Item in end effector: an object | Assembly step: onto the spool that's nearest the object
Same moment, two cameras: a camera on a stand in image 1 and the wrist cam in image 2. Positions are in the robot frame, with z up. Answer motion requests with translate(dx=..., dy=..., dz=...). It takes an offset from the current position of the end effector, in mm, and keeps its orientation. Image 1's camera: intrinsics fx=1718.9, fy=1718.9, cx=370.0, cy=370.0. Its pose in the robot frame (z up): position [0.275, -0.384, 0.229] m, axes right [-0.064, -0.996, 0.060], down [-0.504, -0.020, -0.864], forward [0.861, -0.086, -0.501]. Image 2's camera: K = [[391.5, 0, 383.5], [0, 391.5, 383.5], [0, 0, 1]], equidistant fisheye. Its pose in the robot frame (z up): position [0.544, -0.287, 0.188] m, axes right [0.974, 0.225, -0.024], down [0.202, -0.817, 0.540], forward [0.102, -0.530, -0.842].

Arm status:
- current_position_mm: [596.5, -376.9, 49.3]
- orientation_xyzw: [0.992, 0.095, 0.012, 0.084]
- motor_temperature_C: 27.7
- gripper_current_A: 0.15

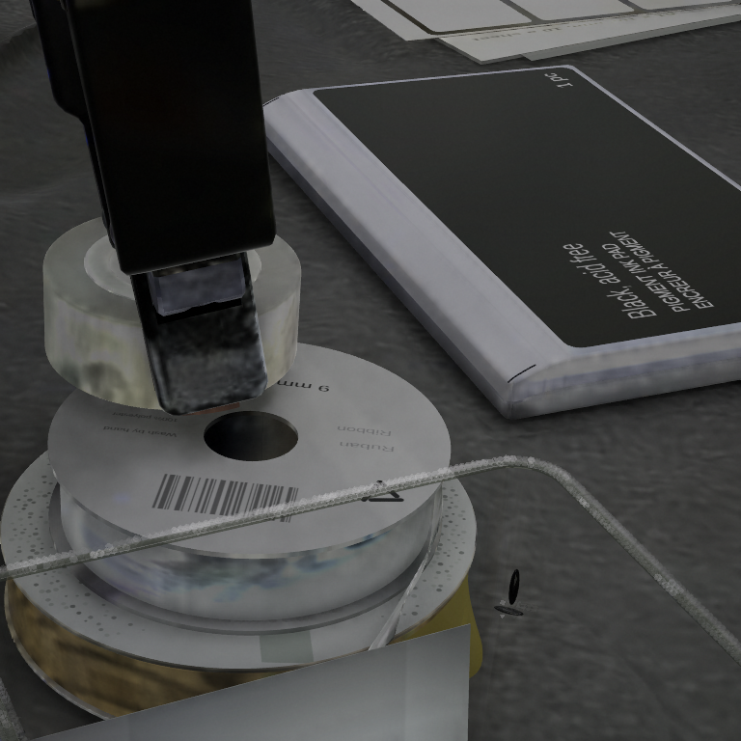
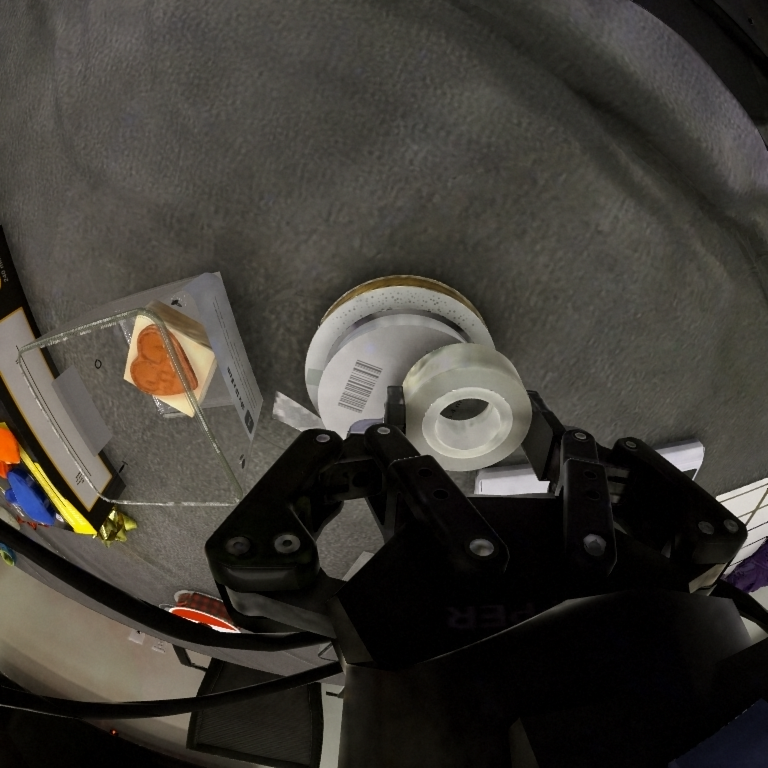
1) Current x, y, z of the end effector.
[596.5, -376.9, 49.3]
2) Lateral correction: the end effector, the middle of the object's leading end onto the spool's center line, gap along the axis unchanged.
translate(dx=-19.9, dy=-16.7, dz=0.0)
